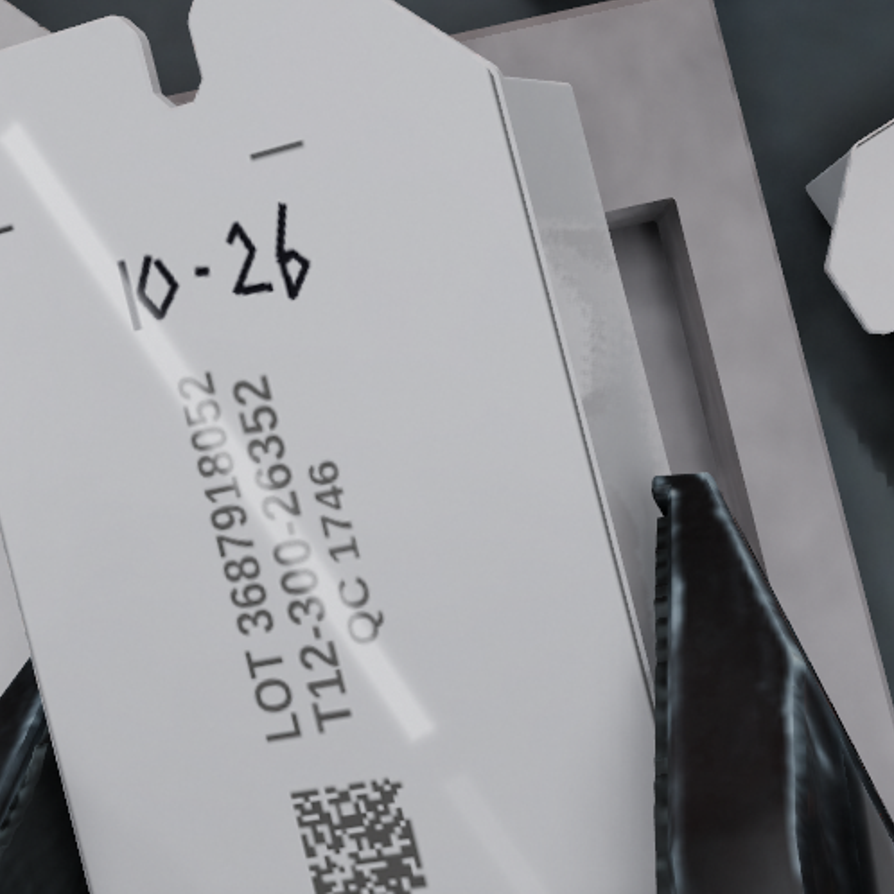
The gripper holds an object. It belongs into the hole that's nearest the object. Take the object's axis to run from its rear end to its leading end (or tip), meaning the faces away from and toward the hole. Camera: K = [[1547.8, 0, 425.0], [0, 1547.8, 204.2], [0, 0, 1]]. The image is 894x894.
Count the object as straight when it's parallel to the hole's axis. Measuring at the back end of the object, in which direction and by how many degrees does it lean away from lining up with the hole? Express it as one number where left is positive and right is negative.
+14°
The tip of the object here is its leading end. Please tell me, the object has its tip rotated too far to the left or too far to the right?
Too far to the right.
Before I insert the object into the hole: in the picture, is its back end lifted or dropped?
Dropped
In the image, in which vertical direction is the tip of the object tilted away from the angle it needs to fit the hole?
Up
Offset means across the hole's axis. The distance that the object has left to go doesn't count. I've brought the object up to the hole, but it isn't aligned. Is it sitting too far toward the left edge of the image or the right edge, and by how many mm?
The left edge, 10 mm
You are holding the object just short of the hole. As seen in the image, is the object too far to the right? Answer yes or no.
No
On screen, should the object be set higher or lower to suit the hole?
lower
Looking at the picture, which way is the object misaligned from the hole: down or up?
Up
